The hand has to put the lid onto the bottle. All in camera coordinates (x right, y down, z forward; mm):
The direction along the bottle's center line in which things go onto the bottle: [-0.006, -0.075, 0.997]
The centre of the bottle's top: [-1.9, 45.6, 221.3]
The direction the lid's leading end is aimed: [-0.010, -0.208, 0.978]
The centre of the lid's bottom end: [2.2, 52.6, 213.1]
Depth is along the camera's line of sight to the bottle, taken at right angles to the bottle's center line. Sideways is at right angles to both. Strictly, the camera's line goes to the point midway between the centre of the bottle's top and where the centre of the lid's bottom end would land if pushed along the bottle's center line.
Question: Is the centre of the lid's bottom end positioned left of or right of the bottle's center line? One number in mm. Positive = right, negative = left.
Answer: 3.9

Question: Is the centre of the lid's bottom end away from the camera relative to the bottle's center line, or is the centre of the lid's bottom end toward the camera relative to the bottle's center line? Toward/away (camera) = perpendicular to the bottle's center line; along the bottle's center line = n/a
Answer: away

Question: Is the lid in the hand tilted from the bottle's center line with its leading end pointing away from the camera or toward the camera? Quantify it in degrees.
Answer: toward, 7.7°
